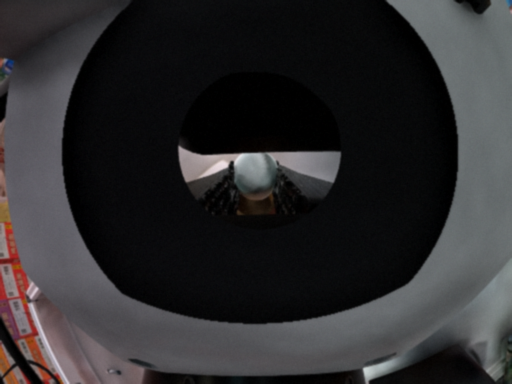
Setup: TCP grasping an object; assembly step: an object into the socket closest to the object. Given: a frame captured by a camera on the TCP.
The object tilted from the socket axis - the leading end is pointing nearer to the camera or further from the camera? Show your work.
Leading end at [256, 181]
20 mm back along its center line: [255, 173]
If it were straight, that would be at [255, 164]
The difference has a component of 7.9 px nearer to the camera
At about 1.64 px/mm, that's 7.9 / 1.64 = 4.8 mm
Its tail end leans asin(4.8 / 20) = 14° that way, so its leading end points further from the camera
So: Further
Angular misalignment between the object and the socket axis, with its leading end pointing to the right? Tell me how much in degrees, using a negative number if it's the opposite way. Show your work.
Leading end at [256, 181]
20 mm back along its center line: [255, 173]
If it were straight, that would be at [255, 164]
The difference has a component of 0.6 px to the left
At about 1.88 px/mm, that's 0.6 / 1.88 = 0.3 mm
Its tail end leans asin(0.3 / 20) = 1° that way, so its leading end points to the right
So: 1
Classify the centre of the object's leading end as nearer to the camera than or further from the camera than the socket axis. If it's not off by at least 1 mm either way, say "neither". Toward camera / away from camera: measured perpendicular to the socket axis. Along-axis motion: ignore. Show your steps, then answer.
Leading end at [256, 181], socket at [252, 196]
Gap along the axis ≈ 9.7 mm
Pushed straight in, it lands at [256, 187]
Its miss has a component of 8.8 px further from the camera
Scale that way ≈ 1.42 px/mm
Offset = 8.8 / 1.42 = 6.2 mm
So: Further
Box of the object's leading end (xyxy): [236, 162, 275, 200]
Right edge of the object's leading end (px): [275, 180]
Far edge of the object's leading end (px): [255, 162]
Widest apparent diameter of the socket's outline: 40 px
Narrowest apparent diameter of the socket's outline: 37 px
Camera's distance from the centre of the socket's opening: 14.8 cm
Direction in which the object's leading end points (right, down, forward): [0.02, 0.17, 0.99]
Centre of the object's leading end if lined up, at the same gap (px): [252, 190]
